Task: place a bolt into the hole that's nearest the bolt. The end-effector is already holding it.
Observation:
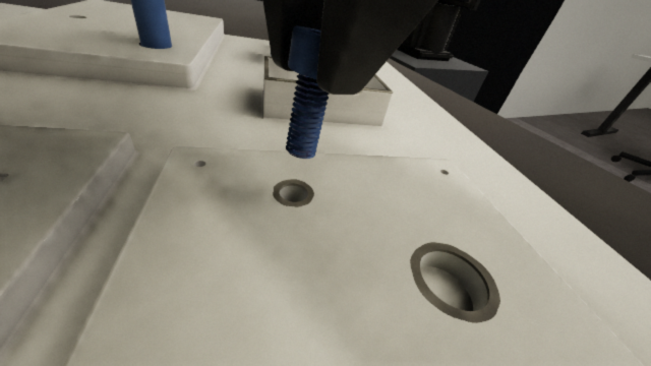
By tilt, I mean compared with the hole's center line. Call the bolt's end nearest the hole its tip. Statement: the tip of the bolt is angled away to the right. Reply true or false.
false
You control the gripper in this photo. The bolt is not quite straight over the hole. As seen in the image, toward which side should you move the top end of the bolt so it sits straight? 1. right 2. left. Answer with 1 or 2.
2
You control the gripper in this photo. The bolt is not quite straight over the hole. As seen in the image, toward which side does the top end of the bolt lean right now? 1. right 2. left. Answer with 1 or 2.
1
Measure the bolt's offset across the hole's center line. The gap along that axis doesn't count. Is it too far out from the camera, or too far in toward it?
Too far in toward the camera, 1.6 mm.
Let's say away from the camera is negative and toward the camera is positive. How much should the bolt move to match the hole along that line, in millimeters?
-1.6 mm
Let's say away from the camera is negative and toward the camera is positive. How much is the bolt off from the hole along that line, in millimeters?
+1.6 mm
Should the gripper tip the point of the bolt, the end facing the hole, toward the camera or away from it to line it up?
Away from it
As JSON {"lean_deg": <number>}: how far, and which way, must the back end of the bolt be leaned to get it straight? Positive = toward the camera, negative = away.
{"lean_deg": 4}
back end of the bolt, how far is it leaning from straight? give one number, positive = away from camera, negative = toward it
+4°
